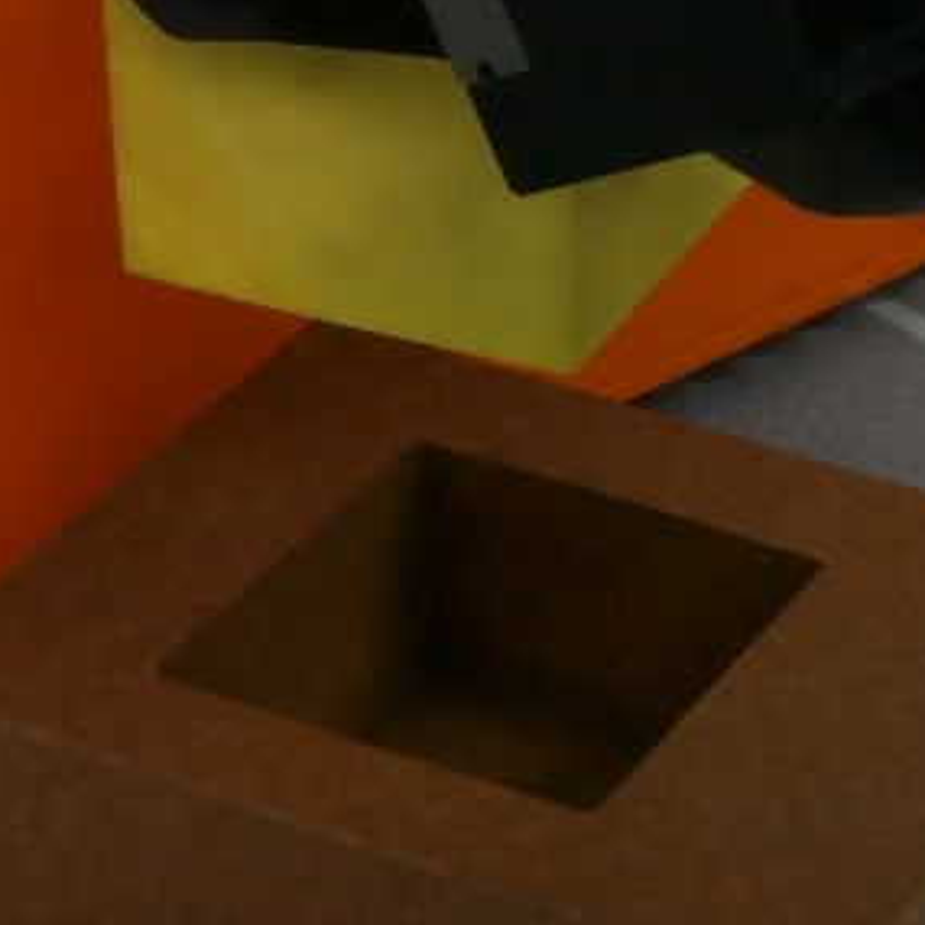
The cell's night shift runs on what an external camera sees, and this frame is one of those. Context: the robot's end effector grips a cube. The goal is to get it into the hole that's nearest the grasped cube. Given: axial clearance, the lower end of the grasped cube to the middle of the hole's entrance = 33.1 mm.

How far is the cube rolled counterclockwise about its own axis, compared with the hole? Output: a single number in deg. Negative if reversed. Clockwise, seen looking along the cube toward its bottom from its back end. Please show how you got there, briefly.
Across its bottom, its midline runs from [243, 162] to [685, 261]
Matched to the hole, that would run from [252, 154] to [677, 269]
So it's rolled about 4° counterclockwise
Final answer: 4
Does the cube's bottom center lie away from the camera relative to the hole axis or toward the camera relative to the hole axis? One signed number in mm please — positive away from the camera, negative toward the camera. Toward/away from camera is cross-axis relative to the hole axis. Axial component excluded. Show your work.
Bottom at [461, 211], hole at [498, 616]
Gap along the axis ≈ 33.1 mm
Pushed straight in, it lands at [471, 609]
Its miss has a component of 8.0 px away from the camera
Scale that way ≈ 7.65 px/mm
Offset = 8.0 / 7.65 = 1.0 mm
Final answer: 1.0
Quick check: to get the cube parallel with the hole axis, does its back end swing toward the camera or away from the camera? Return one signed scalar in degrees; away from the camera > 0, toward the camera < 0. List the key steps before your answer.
If it were straight, the cube would be seen about 61° from end-on
It's seen about 60° from end-on
Its back end leans 61 - 60 = 1° toward the camera, so its bottom points away from the camera
Final answer: 1
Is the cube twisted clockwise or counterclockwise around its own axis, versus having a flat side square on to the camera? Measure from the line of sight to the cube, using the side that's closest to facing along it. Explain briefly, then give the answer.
Across its bottom, its midline runs from [243, 162] to [685, 261]
Square to the camera, that would run from [211, 220] to [708, 201]
So it's rolled about 28° clockwise
Final answer: Clockwise
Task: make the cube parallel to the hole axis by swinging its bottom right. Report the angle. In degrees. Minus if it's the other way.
-1
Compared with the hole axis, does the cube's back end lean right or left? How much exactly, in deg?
Left, 1 degree
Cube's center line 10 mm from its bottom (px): [455, 83]
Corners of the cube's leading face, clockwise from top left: [118, 277], [358, 56], [788, 148], [574, 382]
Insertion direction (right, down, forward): [-0.03, 0.85, 0.53]
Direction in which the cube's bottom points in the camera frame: [-0.01, 0.85, 0.53]
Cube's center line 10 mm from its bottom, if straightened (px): [457, 83]
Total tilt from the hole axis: 1 degree
